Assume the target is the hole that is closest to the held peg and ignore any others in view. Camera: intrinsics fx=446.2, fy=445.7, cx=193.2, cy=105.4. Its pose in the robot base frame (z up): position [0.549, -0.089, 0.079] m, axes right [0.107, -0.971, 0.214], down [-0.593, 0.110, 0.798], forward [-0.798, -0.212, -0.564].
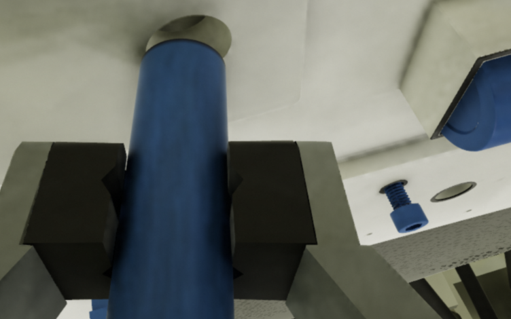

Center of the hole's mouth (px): (189, 48)
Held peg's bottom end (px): (182, 68)
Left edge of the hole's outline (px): (147, 60)
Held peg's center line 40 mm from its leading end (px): (171, 289)
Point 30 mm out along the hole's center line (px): (229, 187)
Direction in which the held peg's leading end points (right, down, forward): [0.02, -0.78, 0.63]
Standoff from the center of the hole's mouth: 5 mm
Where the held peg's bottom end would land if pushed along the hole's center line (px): (177, 49)
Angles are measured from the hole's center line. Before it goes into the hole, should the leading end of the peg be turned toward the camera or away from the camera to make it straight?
toward
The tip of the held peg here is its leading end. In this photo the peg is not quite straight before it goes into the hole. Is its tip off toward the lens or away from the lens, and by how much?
Away from the lens, 6°
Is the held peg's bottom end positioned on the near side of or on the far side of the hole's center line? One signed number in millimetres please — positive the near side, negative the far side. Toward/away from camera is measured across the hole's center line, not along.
1
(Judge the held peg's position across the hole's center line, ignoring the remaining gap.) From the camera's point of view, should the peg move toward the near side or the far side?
Toward the far side.
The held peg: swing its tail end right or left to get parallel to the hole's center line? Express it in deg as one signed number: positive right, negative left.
13
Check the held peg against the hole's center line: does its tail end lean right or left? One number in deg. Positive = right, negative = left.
-13
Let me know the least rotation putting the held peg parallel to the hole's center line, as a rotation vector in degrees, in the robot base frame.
[14, -2, 0]
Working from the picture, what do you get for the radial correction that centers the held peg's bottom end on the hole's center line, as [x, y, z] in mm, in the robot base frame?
[0.0, -2.3, 0.0]
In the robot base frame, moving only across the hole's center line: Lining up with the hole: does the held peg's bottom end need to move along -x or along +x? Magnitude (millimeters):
0 mm
